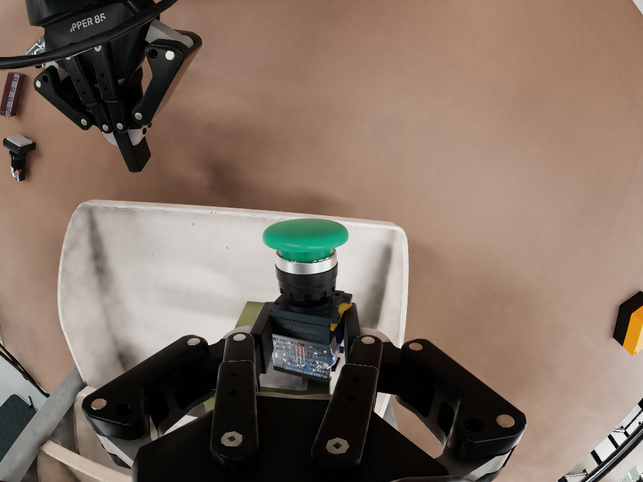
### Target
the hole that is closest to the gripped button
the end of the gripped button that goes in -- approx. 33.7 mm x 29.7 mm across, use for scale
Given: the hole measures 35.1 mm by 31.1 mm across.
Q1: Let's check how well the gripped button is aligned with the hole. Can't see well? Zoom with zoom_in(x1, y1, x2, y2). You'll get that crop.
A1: zoom_in(170, 150, 420, 400)
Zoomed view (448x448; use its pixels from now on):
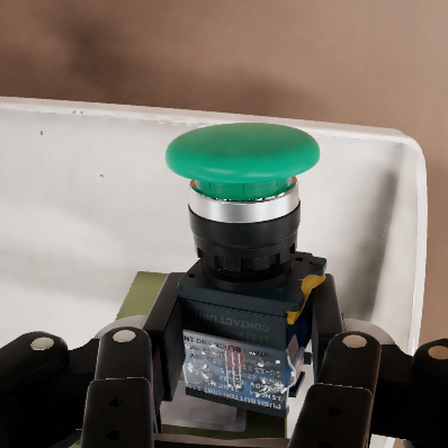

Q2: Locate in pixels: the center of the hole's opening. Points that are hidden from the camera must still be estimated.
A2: (184, 385)

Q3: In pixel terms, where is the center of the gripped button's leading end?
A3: (251, 378)

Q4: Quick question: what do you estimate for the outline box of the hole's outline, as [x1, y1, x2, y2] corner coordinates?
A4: [119, 350, 242, 425]

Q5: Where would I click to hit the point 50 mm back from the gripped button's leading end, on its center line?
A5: (245, 236)

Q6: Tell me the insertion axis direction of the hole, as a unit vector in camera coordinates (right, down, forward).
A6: [-0.07, 0.94, 0.32]

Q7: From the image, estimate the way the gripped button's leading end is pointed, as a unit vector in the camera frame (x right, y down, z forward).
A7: [0.02, 0.95, 0.30]

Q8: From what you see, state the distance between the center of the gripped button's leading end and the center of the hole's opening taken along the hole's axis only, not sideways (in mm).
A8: 5 mm

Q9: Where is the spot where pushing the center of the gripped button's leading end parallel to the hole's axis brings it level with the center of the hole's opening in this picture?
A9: (250, 390)

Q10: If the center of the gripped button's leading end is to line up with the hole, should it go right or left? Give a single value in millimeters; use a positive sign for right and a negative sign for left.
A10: -21

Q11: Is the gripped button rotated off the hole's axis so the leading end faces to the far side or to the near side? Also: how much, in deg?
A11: near side, 1°

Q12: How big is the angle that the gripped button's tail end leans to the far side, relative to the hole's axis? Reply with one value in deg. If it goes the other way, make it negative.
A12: 1

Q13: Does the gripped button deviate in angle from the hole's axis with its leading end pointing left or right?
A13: right

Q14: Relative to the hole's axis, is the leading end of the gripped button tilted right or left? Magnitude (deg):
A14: right, 5°

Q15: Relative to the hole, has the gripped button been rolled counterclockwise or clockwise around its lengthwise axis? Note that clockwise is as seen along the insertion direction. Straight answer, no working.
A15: clockwise

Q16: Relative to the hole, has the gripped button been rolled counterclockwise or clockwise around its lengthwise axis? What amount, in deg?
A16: clockwise, 17°

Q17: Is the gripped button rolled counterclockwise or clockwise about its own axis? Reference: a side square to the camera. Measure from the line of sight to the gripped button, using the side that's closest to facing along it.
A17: clockwise

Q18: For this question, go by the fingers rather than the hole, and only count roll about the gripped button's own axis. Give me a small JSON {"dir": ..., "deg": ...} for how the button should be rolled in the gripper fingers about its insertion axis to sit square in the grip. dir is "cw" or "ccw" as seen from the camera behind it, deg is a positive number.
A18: {"dir": "ccw", "deg": 17}

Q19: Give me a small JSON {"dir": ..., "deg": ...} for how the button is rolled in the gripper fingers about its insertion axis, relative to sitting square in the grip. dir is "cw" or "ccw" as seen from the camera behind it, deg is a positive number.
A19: {"dir": "cw", "deg": 17}
